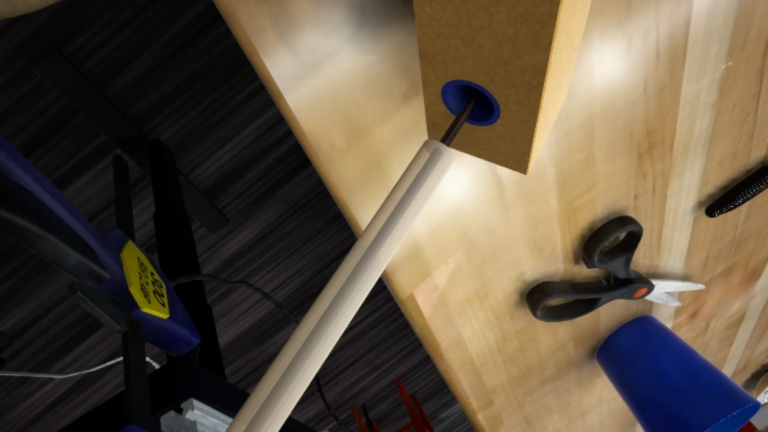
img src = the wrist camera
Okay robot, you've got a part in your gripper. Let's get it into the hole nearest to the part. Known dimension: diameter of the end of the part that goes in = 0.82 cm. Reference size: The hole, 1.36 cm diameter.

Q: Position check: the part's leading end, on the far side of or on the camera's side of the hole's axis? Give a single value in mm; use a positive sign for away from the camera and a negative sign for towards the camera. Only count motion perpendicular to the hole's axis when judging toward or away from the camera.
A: -10

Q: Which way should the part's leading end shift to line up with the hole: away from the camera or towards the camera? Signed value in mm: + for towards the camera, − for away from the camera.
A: -10

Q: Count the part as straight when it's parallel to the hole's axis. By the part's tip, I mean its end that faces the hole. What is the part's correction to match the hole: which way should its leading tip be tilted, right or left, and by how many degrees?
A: Left, 3 degrees

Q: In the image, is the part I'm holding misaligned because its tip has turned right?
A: Yes

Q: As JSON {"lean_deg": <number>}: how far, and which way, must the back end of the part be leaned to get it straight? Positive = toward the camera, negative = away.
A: {"lean_deg": 2}
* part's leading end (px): (472,101)
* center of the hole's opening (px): (470,103)
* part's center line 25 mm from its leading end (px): (418,181)
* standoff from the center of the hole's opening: 6 mm
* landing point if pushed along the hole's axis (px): (483,83)
